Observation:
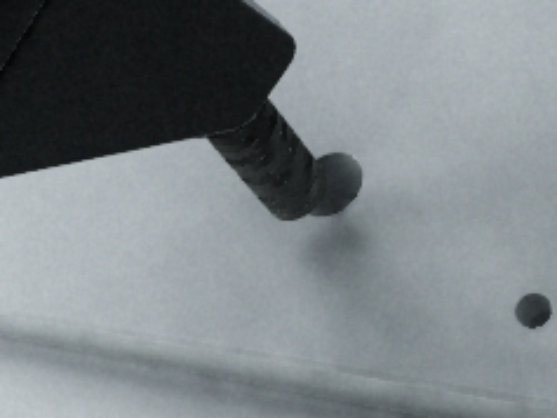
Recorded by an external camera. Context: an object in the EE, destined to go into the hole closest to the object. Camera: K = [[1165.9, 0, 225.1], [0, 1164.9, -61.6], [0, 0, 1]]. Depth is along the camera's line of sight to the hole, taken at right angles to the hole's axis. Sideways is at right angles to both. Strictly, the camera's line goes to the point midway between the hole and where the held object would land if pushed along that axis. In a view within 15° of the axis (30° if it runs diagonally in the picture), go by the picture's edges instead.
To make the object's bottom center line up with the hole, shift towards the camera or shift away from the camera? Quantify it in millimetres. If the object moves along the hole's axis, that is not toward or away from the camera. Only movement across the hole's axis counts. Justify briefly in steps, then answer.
Bottom at (297, 191), hole at (328, 183)
Gap along the axis ≈ 5.5 mm
Pushed straight in, it lands at (318, 215)
Its miss has a component of 17.2 px towards the camera
Scale that way ≈ 6.24 px/mm
Offset = 17.2 / 6.24 = 2.8 mm
Answer: Away, 2.8 mm
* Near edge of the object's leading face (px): (314, 212)
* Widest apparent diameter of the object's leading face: 69 px
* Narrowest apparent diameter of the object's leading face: 51 px
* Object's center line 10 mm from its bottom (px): (259, 144)
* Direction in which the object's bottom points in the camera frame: [0.48, 0.66, 0.58]
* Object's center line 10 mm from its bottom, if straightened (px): (258, 145)
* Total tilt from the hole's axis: 1 degree
